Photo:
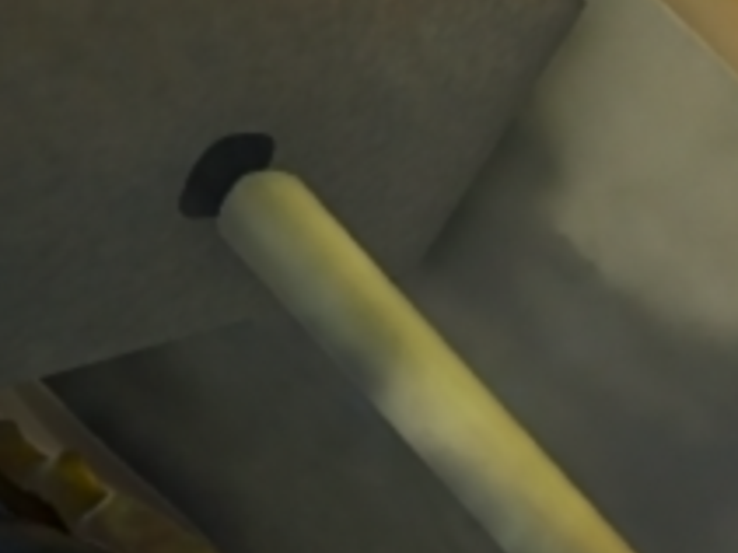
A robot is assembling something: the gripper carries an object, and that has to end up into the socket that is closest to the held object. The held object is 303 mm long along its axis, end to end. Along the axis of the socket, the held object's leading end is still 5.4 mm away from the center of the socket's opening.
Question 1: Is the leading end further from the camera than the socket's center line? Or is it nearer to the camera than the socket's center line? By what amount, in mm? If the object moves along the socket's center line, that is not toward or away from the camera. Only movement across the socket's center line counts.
Nearer, 2 mm

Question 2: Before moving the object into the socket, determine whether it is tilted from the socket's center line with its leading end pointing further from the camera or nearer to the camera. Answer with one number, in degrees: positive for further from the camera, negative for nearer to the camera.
6

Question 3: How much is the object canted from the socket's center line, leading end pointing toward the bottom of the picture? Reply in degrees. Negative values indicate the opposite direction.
-5

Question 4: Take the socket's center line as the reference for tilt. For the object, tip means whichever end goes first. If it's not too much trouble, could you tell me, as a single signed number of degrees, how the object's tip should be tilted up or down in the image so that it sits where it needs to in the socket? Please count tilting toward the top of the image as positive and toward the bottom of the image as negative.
-5°

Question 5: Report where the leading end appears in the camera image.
(253, 199)

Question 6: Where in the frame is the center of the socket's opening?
(228, 176)

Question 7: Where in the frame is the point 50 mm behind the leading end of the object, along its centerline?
(524, 497)

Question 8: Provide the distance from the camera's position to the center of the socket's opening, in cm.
12.6 cm

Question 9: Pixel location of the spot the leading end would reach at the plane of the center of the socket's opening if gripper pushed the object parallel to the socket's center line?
(219, 169)

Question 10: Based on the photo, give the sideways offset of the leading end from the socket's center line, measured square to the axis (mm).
2 mm
